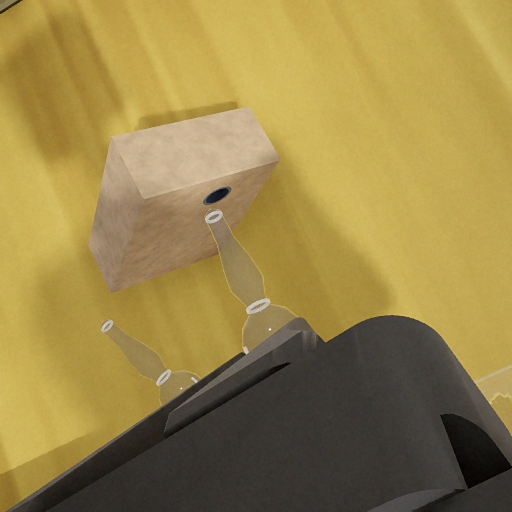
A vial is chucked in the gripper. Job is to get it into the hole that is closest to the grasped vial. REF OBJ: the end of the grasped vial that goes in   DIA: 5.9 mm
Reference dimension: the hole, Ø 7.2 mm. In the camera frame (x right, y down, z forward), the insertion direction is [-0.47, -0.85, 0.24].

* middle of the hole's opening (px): (217, 195)
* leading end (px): (209, 208)
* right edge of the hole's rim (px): (228, 189)
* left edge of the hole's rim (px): (205, 202)
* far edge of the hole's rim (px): (219, 200)
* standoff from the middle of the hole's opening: 1.1 mm
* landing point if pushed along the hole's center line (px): (207, 205)

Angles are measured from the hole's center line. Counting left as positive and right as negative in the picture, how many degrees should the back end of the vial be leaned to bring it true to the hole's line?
-2°

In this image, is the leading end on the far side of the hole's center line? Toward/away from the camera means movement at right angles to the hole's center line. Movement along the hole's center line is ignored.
yes

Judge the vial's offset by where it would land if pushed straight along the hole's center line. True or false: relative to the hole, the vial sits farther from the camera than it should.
True

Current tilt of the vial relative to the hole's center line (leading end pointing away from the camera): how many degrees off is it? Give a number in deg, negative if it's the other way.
+8

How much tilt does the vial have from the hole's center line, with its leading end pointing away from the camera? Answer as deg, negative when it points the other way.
+8
